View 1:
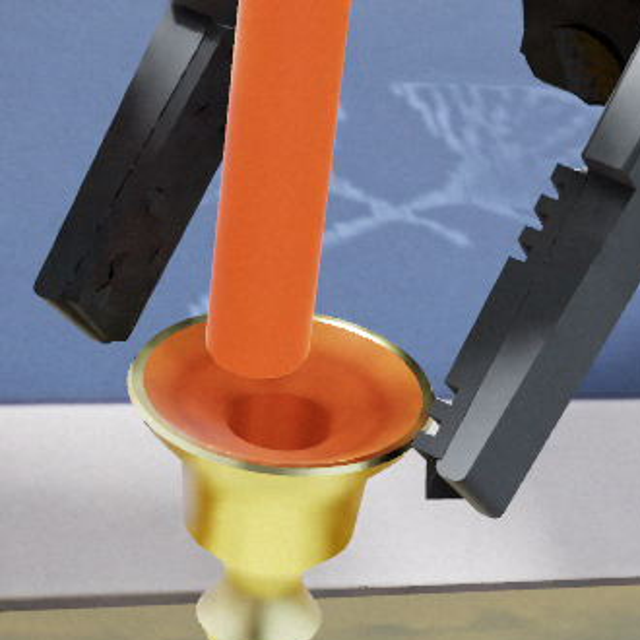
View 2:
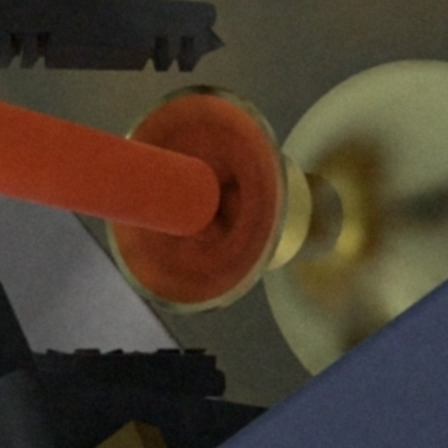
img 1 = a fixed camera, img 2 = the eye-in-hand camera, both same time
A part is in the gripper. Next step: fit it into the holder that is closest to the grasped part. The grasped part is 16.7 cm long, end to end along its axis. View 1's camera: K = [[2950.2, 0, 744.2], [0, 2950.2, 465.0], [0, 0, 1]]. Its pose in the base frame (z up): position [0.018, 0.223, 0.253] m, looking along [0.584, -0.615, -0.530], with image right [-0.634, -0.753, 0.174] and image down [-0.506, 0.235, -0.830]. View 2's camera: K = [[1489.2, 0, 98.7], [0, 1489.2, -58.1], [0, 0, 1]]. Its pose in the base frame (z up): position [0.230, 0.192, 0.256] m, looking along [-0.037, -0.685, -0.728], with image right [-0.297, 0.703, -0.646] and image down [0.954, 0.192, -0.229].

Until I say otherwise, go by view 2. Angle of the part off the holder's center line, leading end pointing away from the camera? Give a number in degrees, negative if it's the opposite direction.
2.2

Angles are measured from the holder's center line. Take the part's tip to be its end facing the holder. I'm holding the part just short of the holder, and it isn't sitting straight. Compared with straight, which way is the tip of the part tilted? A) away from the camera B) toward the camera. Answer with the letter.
A

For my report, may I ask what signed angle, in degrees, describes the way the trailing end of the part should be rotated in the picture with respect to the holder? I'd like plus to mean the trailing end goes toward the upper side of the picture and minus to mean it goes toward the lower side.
-2.7°

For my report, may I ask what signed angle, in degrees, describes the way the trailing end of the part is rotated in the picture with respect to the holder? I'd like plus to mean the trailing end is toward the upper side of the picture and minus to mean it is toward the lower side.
+2.7°

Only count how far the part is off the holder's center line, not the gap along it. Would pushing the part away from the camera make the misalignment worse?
No
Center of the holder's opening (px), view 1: [283, 385]
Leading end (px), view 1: [256, 351]
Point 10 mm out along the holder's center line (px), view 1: [291, 310]
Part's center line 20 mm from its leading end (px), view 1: [273, 201]
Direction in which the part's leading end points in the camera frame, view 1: [-0.18, 0.79, 0.58]
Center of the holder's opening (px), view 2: [189, 197]
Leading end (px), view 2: [190, 197]
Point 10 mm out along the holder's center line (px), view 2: [149, 190]
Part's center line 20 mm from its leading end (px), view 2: [109, 176]
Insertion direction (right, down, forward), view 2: [0.65, 0.23, 0.73]
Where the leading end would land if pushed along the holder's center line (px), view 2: [214, 201]
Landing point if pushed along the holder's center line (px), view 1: [252, 398]
